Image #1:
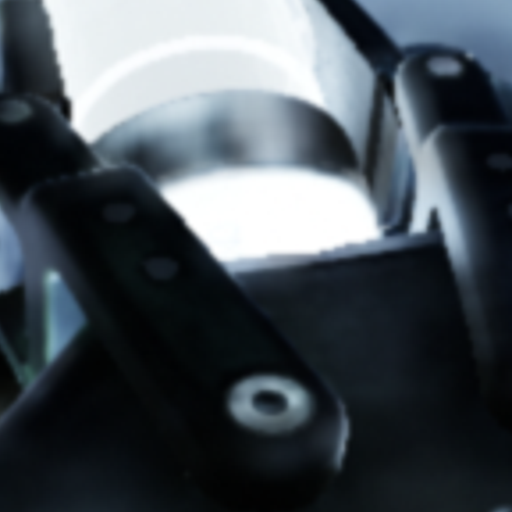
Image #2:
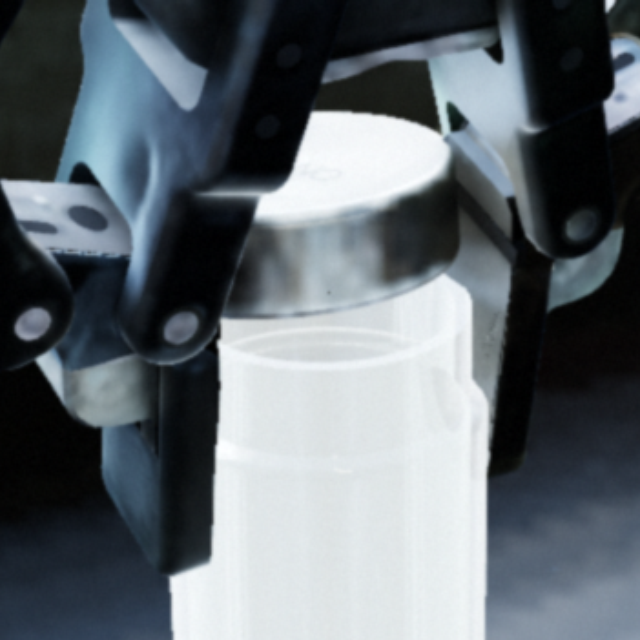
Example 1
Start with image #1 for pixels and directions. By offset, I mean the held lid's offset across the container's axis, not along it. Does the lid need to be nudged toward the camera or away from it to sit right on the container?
Toward it

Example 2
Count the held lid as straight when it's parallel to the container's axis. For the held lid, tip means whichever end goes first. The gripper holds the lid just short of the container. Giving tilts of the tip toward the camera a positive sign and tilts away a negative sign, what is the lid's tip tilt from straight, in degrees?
+6°

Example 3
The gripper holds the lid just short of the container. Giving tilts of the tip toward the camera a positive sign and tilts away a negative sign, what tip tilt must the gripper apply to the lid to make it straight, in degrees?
-6°

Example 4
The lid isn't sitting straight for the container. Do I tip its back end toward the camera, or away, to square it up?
Toward
